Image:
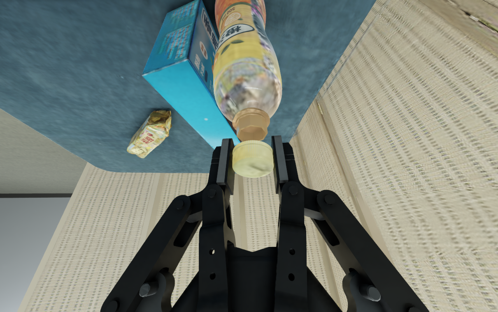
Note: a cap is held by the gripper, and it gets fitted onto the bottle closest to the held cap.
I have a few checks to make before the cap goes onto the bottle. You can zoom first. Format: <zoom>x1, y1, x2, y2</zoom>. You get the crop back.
<zoom>200, 90, 300, 190</zoom>
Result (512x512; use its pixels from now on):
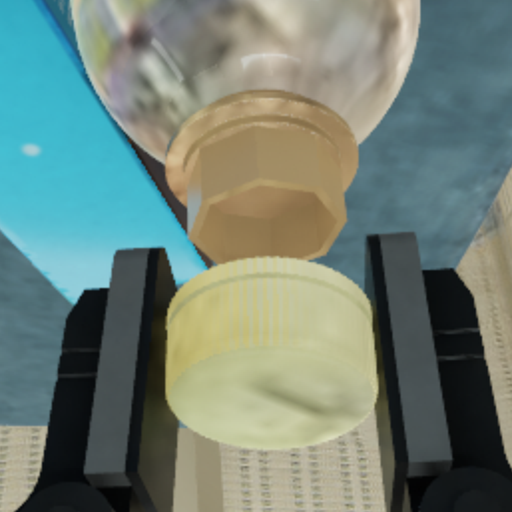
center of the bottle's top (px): (267, 229)
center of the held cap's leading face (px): (269, 321)
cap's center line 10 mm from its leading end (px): (269, 379)
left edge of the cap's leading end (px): (168, 324)
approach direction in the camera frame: [-0.05, -0.88, 0.47]
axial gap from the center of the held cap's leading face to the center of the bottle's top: 16 mm
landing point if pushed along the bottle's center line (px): (263, 231)
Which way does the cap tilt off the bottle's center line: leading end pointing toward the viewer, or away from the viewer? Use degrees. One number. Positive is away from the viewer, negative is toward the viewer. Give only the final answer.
+6
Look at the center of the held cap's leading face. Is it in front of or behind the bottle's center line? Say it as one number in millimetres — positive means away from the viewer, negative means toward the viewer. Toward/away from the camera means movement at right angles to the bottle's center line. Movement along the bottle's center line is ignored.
+1
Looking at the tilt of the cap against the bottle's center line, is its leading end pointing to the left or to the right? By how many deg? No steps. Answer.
right, 3 degrees
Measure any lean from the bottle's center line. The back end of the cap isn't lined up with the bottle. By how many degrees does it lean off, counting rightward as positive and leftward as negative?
-3°
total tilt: 7 degrees
